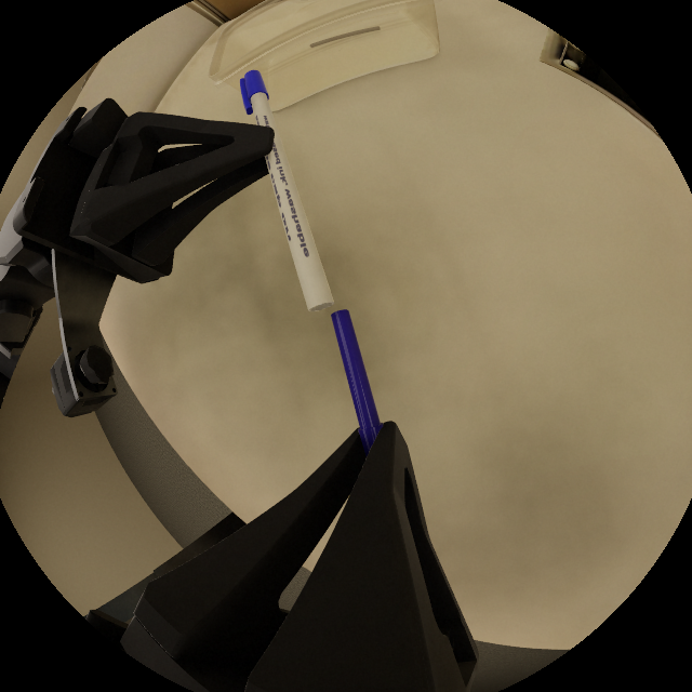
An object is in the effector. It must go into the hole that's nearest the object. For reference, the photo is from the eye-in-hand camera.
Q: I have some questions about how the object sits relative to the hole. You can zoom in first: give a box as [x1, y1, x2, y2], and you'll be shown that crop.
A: [290, 270, 450, 430]
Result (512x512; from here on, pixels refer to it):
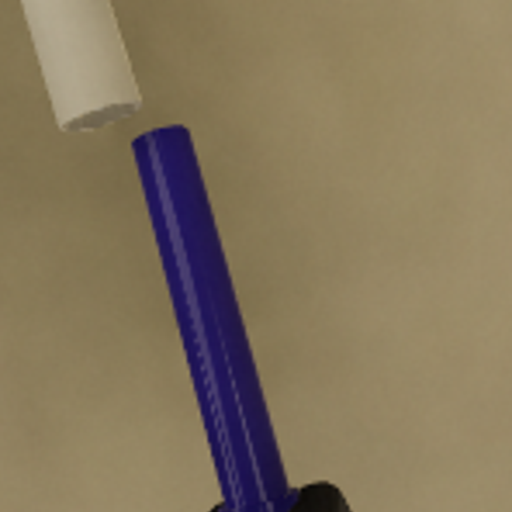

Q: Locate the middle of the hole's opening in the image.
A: (101, 117)

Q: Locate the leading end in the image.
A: (160, 137)

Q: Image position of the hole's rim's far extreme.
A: (104, 124)

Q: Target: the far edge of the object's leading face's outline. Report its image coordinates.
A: (162, 146)

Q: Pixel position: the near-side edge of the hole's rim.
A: (97, 109)

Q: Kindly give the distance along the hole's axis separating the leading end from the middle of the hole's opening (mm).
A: 2.8 mm

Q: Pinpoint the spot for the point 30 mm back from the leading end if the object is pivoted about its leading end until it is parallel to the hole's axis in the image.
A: (253, 424)

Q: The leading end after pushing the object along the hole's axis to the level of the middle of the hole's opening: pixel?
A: (151, 111)

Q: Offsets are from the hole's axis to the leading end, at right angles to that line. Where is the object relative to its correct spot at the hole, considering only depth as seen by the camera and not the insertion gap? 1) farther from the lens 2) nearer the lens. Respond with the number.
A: 1

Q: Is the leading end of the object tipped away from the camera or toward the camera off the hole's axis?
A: away

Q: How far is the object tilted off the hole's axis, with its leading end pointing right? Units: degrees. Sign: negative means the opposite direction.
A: +3.0

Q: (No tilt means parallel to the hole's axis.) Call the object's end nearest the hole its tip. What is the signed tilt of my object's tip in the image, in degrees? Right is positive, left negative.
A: 3.0°
